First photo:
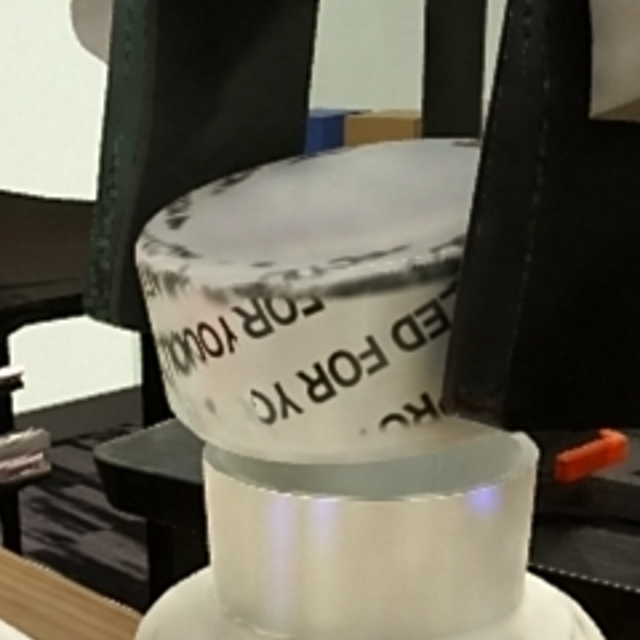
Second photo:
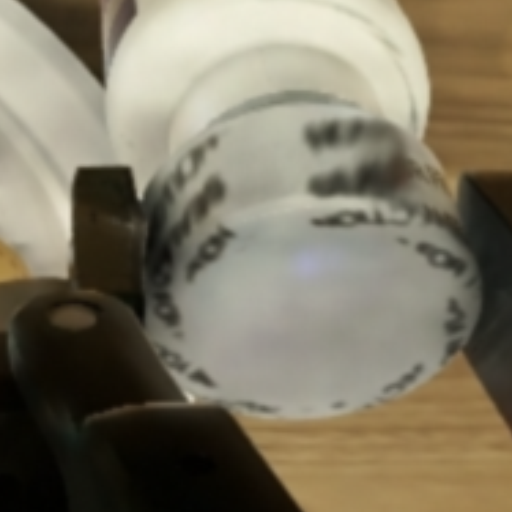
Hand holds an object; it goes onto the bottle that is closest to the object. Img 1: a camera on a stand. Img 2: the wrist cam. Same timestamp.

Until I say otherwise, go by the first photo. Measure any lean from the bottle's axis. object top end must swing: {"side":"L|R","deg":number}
{"side":"R","deg":7.3}

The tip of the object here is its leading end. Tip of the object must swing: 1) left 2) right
1

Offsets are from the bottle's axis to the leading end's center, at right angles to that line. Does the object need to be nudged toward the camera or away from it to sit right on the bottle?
Toward it

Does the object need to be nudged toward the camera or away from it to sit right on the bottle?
Toward it

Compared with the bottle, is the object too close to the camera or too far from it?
Too far

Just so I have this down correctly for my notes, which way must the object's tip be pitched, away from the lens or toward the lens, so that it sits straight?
Toward

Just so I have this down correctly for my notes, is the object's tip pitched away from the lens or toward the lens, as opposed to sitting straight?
Away

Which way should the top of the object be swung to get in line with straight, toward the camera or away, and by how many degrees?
Away from the camera, 9.3°
